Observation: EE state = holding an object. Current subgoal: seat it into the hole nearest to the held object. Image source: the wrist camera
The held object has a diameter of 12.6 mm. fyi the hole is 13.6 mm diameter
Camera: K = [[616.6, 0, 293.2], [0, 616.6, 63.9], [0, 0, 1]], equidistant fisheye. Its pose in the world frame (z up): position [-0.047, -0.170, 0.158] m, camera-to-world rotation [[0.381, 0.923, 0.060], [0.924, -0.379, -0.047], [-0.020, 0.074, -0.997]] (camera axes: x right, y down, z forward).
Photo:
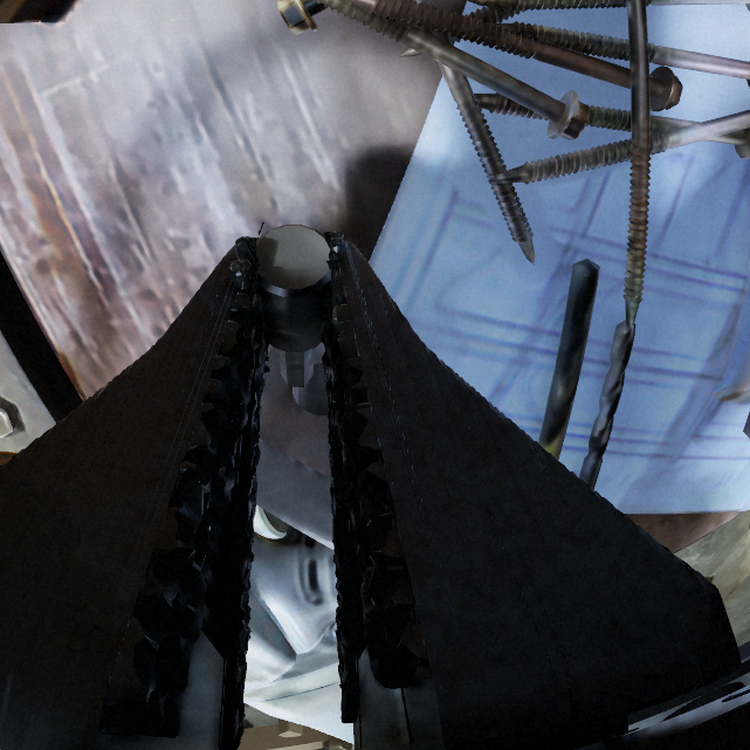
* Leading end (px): [297, 375]
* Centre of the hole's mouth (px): [325, 388]
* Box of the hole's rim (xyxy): [292, 363, 357, 415]
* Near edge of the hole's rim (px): [324, 416]
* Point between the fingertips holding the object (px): [294, 266]
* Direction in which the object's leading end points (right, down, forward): [0.02, 0.77, 0.64]
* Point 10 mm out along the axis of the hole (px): [326, 362]
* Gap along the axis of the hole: 2.7 mm
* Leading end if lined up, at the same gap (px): [325, 381]
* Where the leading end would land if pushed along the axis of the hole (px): [297, 382]
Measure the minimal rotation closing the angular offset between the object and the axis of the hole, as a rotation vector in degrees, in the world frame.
[-5, -11, 0]
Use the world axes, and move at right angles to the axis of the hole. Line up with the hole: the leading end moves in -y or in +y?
+y
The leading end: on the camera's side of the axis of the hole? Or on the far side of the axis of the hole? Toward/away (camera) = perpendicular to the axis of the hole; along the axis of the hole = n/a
Far side
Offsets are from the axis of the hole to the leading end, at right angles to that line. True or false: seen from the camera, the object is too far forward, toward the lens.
False
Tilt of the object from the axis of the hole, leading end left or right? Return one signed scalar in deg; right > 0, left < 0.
0
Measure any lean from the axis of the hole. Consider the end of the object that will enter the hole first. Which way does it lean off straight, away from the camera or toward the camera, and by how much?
Away from the camera, 12°
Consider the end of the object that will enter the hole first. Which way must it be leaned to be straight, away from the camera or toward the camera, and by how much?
Toward the camera, 12°
